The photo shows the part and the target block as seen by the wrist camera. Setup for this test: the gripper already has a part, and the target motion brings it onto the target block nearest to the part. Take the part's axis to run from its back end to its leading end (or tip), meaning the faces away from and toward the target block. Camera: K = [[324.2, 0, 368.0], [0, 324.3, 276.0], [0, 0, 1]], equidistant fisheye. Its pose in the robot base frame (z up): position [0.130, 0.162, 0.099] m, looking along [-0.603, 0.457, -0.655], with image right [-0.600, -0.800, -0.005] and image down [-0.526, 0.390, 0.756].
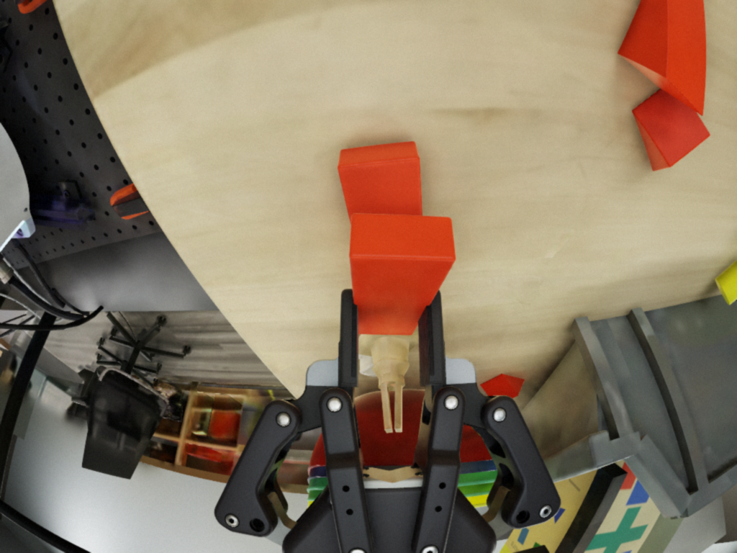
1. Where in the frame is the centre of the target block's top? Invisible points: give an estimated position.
[390, 251]
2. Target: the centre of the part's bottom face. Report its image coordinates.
[391, 275]
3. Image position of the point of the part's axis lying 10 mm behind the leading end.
[391, 298]
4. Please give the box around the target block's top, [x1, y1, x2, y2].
[335, 156, 425, 311]
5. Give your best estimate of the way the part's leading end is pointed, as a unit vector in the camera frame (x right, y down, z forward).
[0.02, -0.92, 0.40]
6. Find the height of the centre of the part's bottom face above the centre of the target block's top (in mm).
13.5 mm
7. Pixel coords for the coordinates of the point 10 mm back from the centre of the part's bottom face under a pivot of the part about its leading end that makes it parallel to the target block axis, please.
[392, 294]
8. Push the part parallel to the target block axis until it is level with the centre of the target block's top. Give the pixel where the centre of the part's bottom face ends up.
[389, 251]
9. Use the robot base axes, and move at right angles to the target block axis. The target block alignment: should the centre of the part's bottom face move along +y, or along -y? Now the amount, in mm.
-y, 0.4 mm
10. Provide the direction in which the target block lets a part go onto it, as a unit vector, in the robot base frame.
[0.00, 0.00, -1.00]
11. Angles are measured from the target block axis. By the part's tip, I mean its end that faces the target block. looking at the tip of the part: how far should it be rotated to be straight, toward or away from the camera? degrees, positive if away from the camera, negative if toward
+17°
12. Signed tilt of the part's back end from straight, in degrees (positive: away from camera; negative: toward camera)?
+17°
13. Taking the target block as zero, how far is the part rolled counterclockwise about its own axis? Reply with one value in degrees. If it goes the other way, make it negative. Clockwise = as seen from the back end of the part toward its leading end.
-9
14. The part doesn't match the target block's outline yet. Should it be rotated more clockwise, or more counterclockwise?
It should be rotated more counterclockwise.
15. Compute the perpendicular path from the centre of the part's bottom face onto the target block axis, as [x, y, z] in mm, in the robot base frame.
[0.3, -0.4, 0.0]
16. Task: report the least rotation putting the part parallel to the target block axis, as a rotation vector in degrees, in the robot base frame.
[11, 13, 0]
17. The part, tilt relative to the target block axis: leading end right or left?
Right
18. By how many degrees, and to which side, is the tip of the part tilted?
3° to the right
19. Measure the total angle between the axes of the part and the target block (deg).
17 degrees
